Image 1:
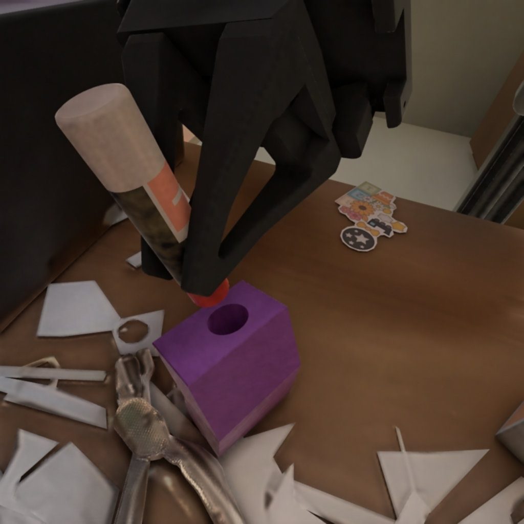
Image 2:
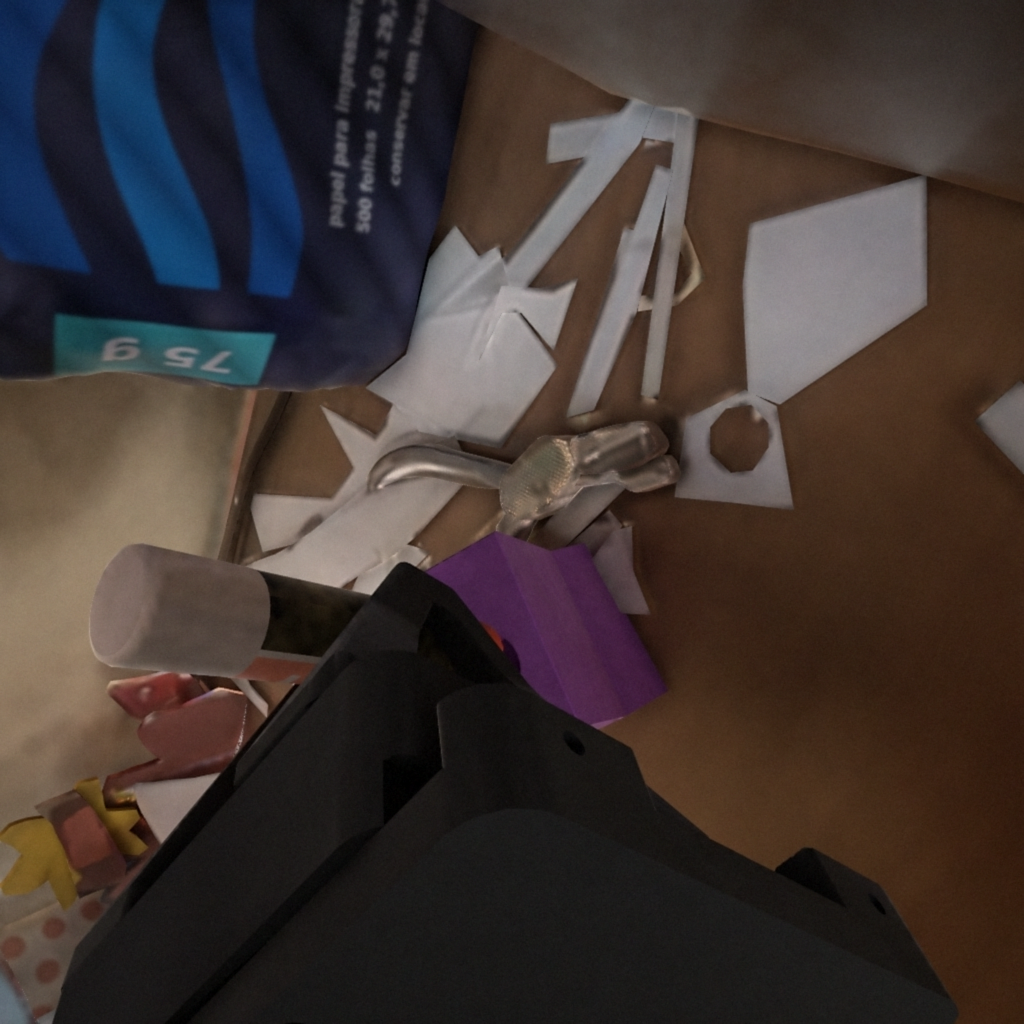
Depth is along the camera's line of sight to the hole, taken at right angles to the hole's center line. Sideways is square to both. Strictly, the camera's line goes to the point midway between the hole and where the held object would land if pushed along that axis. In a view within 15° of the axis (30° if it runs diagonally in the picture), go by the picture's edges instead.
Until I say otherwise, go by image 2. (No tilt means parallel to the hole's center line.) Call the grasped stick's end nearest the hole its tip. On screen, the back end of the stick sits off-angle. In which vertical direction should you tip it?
Down

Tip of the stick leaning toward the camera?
Yes

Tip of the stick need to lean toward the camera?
No

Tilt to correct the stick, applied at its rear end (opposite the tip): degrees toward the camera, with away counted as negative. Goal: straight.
15°

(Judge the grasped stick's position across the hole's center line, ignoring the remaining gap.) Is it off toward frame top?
Yes

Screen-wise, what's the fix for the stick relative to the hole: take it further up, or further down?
Take it further down on the screen.

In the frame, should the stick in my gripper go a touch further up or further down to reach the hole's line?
down

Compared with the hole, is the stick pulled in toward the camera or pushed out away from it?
Pulled in

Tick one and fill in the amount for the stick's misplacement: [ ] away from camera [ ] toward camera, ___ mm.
Toward camera, 4.4 mm
